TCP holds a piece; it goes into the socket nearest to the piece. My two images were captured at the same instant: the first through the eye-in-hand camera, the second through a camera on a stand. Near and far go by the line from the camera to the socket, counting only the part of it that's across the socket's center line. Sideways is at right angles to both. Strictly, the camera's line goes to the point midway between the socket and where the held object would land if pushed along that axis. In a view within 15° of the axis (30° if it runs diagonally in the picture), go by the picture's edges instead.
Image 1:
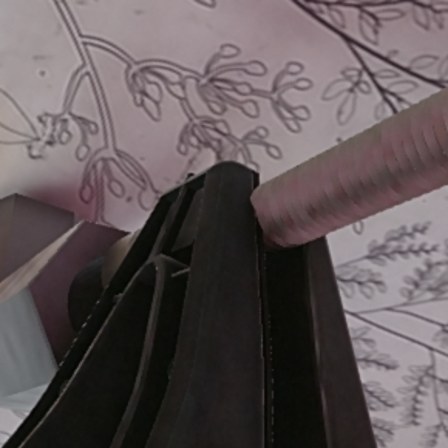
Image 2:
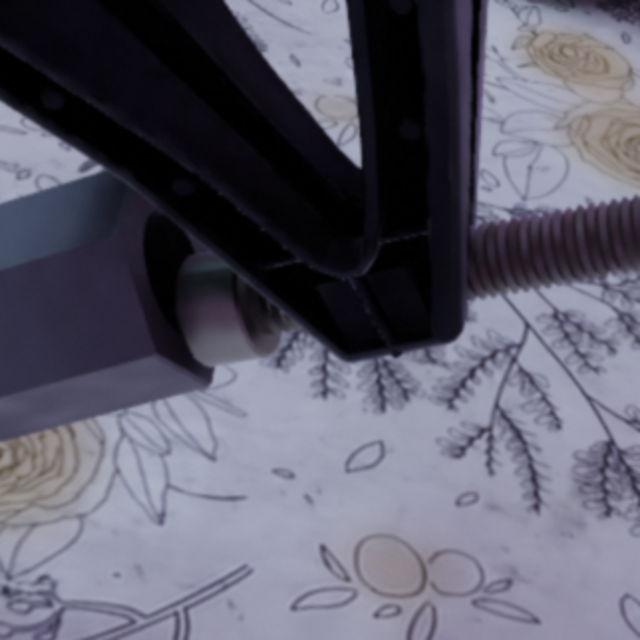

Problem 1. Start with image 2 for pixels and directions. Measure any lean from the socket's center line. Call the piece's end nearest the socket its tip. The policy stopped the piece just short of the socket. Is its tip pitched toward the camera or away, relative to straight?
Its tip is pitched away from the camera.
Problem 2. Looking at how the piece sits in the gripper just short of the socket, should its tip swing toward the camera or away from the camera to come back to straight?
Its tip should swing 3° toward the camera.
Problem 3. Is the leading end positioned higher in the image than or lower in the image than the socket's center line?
lower
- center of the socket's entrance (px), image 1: [117, 306]
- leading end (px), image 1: [139, 280]
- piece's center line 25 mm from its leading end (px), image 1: [238, 234]
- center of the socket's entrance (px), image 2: [175, 273]
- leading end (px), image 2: [198, 311]
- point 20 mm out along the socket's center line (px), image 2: [333, 227]
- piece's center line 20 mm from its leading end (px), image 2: [358, 283]
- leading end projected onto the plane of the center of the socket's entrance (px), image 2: [189, 314]
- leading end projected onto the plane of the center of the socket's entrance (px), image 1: [136, 281]
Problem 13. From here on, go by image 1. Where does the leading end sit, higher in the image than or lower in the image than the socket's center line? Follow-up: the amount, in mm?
higher, 2.1 mm
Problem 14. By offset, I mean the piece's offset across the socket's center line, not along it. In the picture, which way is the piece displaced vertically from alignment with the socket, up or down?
Up
